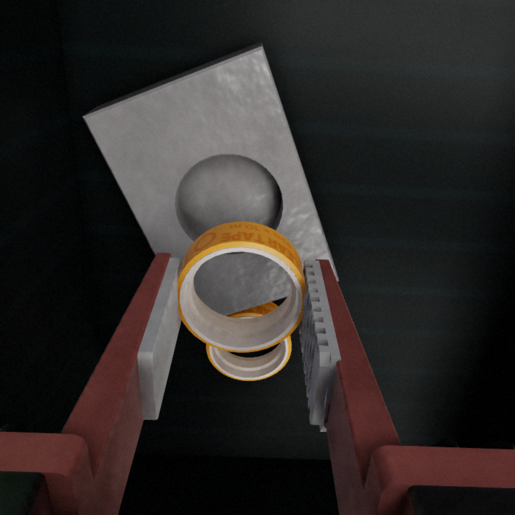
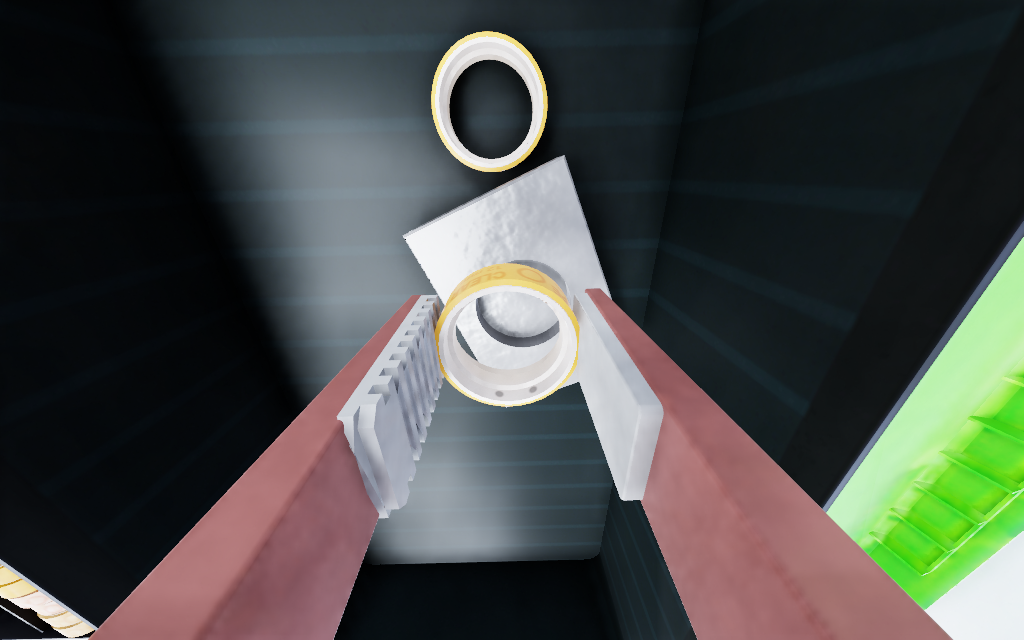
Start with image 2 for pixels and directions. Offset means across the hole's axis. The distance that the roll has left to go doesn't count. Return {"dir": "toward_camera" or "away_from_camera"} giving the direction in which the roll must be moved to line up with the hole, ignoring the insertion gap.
{"dir": "away_from_camera"}
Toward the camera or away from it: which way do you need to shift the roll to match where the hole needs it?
Away
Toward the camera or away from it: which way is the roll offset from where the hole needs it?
Toward
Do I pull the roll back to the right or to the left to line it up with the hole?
right
